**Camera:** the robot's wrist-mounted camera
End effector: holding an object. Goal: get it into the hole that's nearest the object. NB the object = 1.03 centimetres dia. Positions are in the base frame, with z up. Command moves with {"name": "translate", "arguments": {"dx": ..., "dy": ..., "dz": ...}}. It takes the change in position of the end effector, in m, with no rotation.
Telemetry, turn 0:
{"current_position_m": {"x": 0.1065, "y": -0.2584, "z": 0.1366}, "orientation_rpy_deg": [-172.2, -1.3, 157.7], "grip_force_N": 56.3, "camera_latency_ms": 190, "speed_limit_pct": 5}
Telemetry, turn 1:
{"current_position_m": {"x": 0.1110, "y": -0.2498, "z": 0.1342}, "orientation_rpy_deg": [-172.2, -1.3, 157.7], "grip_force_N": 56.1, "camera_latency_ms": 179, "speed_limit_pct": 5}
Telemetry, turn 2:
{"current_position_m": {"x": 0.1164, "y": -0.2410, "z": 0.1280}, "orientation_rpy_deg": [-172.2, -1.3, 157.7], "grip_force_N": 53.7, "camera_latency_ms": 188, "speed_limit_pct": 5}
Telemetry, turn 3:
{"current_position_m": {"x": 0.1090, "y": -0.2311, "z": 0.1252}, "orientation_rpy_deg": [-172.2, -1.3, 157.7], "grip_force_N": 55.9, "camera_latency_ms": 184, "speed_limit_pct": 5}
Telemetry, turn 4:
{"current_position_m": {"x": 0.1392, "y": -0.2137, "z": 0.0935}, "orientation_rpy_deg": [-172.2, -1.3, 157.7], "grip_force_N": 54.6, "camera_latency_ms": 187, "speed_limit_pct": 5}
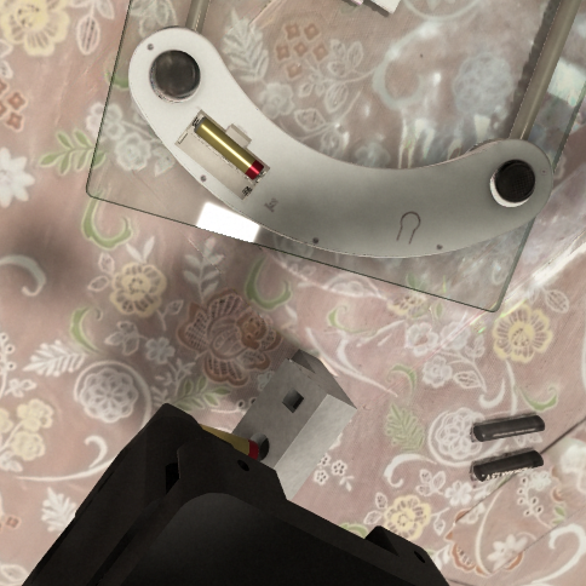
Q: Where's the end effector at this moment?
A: {"x": 0.1392, "y": -0.2137, "z": 0.0935}
